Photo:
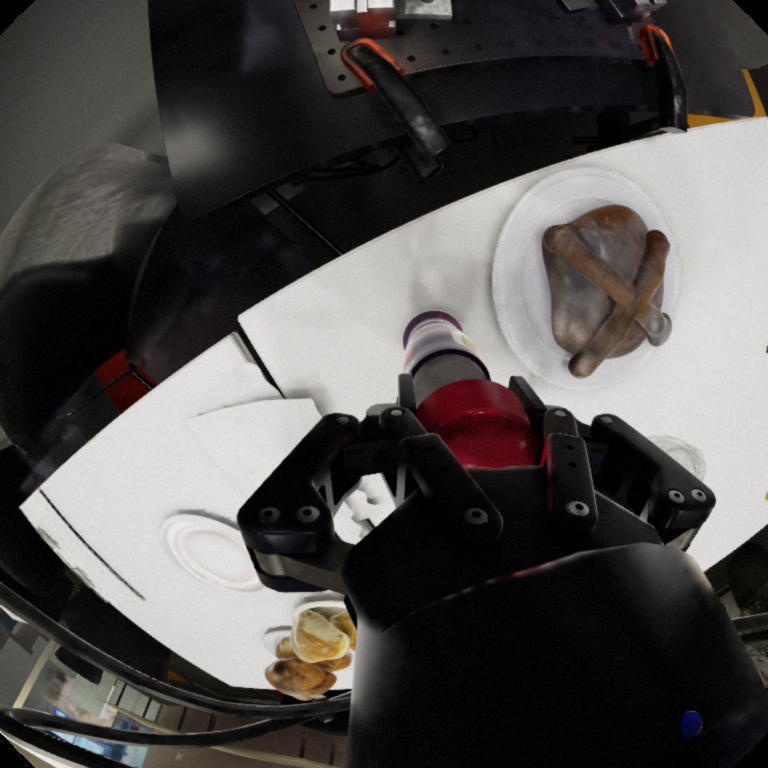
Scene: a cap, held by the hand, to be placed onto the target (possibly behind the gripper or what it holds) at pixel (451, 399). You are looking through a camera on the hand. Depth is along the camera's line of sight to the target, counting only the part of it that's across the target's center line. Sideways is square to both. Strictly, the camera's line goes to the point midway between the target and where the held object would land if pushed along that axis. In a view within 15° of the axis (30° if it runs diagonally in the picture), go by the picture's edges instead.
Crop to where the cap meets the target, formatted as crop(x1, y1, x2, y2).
crop(370, 340, 560, 530)
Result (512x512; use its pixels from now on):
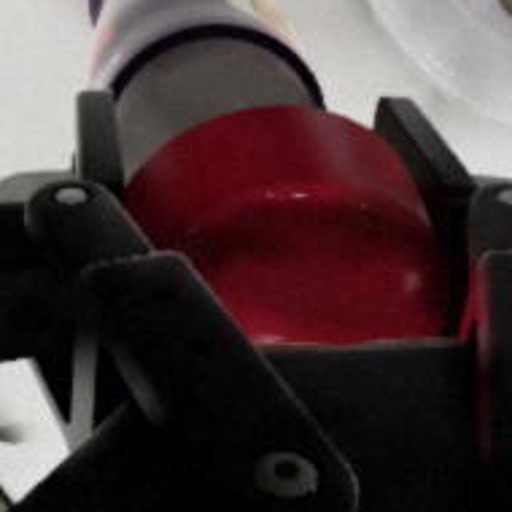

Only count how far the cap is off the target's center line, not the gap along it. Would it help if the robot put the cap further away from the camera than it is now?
Yes

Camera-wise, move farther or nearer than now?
Farther

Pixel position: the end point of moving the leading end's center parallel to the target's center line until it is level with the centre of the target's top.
(234,148)

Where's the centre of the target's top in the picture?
(220,161)

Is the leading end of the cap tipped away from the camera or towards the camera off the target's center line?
towards

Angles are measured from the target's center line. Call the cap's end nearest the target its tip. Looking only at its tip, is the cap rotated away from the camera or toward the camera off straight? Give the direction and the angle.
Toward the camera, 7°

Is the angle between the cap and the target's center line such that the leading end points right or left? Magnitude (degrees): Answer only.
3 degrees right

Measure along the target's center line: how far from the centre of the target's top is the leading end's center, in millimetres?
34.6 mm

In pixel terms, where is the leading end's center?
(265,241)

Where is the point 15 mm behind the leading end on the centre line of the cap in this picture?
(280,304)

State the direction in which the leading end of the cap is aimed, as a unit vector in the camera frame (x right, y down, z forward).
[0.04, -0.52, 0.86]

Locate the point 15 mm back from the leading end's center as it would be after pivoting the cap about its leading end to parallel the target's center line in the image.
(282,294)
